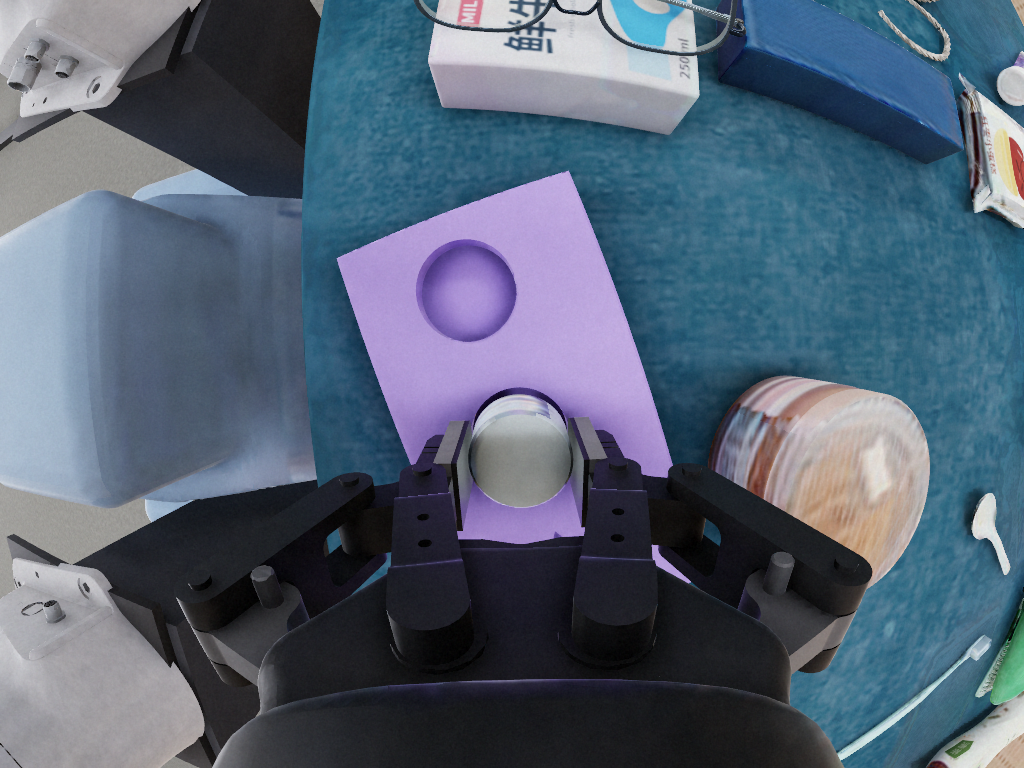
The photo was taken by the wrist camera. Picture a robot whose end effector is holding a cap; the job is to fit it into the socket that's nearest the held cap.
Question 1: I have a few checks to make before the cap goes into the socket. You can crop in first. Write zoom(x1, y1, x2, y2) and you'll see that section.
zoom(410, 330, 600, 520)
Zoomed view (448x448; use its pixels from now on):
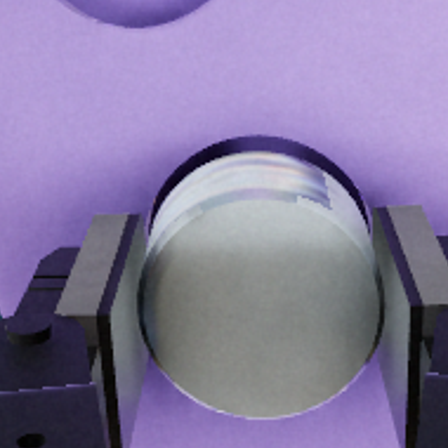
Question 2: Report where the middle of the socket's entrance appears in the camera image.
[260, 256]
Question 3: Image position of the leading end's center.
[260, 261]
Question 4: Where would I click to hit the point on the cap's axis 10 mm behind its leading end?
[261, 289]
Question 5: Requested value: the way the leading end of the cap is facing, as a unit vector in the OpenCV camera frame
[0.00, -0.27, 0.96]
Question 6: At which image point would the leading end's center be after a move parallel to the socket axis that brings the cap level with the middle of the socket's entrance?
[259, 256]
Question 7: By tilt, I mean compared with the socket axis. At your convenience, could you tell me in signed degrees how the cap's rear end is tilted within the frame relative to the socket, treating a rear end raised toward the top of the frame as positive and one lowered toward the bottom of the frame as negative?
-11°
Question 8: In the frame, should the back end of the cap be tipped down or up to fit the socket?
up
